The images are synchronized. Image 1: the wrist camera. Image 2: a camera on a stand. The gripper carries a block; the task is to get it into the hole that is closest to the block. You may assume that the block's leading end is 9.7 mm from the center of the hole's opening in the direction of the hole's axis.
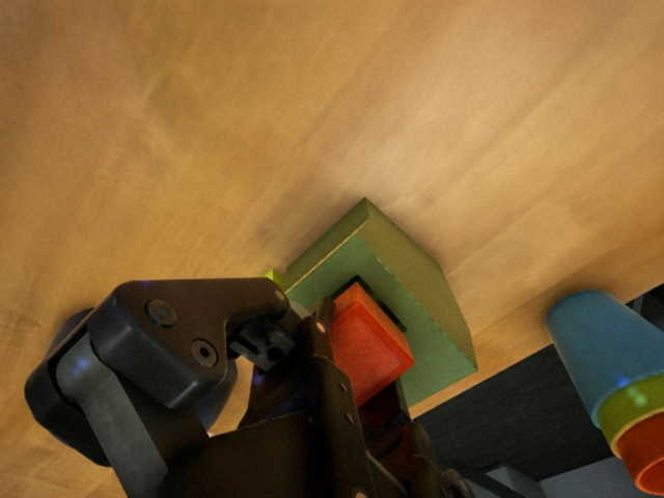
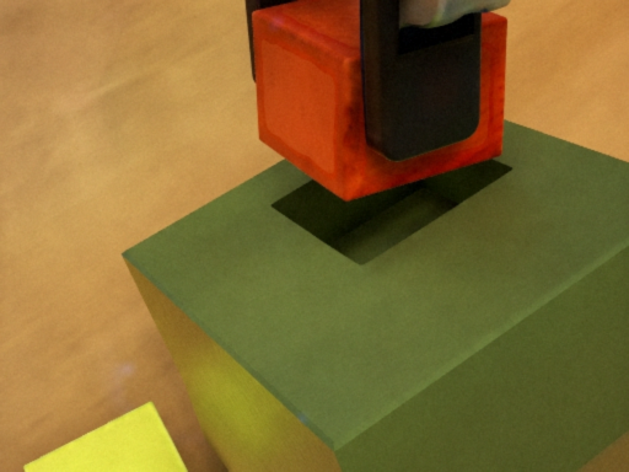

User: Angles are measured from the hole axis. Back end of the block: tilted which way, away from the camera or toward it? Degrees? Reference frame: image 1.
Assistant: Toward the camera, 12°

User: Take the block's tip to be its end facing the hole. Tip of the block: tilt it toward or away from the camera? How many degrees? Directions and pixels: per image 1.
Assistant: Toward, 12°

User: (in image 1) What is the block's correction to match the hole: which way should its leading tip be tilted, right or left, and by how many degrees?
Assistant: Right, 10 degrees

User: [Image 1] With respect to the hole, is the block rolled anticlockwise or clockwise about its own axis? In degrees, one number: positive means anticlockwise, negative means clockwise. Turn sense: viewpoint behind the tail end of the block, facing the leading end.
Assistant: -1

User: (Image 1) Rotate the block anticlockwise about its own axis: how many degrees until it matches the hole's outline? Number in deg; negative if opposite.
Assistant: +1
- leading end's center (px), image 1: (352, 331)
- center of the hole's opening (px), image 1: (355, 322)
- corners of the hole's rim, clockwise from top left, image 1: (306, 314), (357, 273), (408, 330), (353, 366)
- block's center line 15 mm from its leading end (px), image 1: (352, 344)
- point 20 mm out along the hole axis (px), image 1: (346, 342)
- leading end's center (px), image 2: (375, 148)
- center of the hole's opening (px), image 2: (385, 188)
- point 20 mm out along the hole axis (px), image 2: (359, 106)
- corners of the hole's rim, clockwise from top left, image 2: (266, 206), (404, 124), (515, 168), (361, 266)
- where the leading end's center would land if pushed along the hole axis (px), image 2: (387, 187)
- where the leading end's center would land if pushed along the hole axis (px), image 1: (356, 322)
